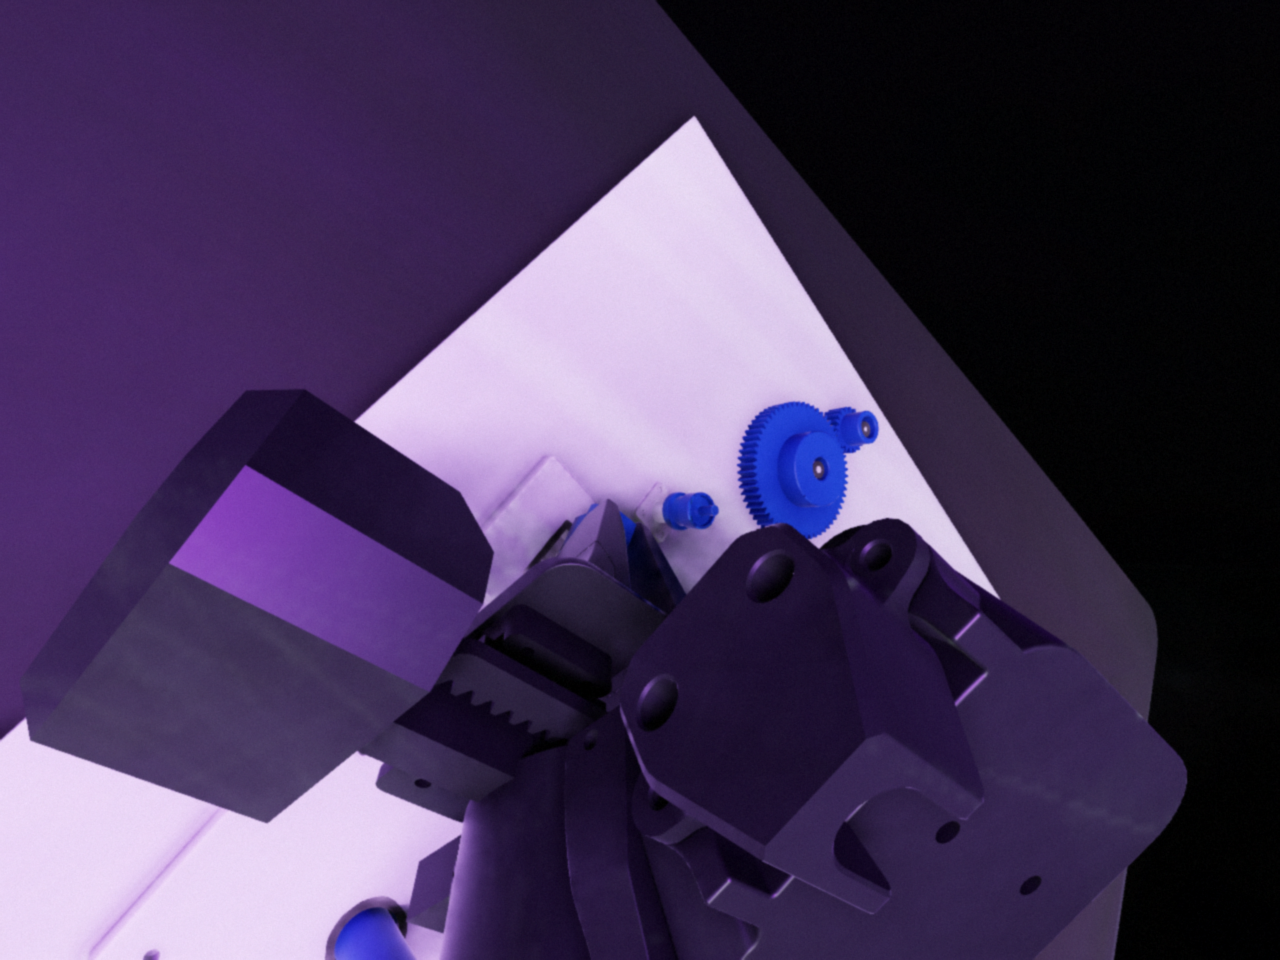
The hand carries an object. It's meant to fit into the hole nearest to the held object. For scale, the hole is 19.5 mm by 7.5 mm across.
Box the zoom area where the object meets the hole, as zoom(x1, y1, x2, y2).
zoom(500, 470, 630, 600)
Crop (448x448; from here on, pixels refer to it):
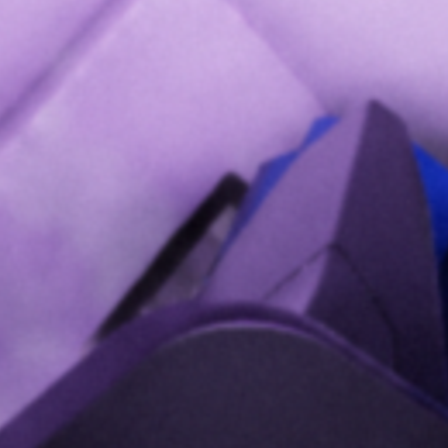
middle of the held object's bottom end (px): (249, 260)
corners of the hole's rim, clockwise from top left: (231, 199), (279, 249), (161, 398), (110, 348)
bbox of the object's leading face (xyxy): [183, 161, 311, 362]
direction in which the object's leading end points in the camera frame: [-0.63, 0.24, 0.74]
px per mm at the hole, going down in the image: 10.2
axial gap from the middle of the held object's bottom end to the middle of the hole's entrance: 1.48 cm
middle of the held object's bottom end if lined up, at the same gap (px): (271, 303)
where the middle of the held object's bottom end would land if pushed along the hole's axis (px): (176, 257)

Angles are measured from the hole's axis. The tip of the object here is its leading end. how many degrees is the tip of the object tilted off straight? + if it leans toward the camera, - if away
+4°

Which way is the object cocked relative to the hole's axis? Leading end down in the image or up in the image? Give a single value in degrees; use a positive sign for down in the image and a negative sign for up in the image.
11

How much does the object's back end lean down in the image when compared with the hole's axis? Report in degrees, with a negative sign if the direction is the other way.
-11

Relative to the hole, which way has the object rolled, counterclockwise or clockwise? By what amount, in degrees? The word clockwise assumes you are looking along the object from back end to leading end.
9° counterclockwise

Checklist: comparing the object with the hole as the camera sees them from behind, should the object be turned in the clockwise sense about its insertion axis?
Yes

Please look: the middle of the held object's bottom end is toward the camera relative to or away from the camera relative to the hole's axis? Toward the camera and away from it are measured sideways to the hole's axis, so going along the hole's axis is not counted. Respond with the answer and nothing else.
toward

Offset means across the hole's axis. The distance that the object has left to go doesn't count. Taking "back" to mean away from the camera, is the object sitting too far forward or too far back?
too far forward
